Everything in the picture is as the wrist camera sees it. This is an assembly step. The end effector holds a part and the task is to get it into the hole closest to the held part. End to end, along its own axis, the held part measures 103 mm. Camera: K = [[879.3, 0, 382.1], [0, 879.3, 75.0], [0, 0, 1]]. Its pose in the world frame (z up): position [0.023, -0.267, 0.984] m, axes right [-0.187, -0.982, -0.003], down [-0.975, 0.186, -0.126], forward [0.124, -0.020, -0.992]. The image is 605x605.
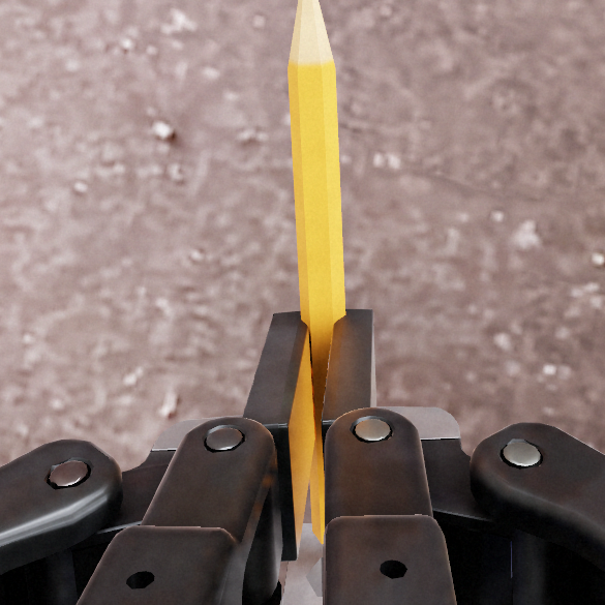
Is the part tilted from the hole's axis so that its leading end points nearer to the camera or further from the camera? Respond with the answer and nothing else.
nearer

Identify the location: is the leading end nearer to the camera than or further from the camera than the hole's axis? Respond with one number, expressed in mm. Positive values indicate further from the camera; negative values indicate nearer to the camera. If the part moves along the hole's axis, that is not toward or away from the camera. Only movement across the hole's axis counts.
4.1

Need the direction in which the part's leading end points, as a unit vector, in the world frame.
[-0.93, 0.15, -0.34]

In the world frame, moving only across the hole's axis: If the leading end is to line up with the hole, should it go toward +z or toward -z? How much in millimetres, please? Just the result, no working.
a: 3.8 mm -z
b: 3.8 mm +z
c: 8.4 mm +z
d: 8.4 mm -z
b

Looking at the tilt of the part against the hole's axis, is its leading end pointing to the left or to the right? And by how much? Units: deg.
1° right

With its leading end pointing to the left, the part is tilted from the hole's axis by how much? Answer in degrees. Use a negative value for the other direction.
-1

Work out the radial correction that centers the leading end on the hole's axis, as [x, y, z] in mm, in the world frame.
[-1.5, 0.3, 3.8]
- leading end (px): [333, 530]
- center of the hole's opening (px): [332, 576]
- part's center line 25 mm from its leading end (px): [327, 408]

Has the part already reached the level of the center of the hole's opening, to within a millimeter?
no
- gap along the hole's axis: 6.2 mm
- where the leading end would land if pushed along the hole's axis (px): [334, 558]
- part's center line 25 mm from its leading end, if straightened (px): [330, 411]
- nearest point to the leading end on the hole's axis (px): [332, 547]
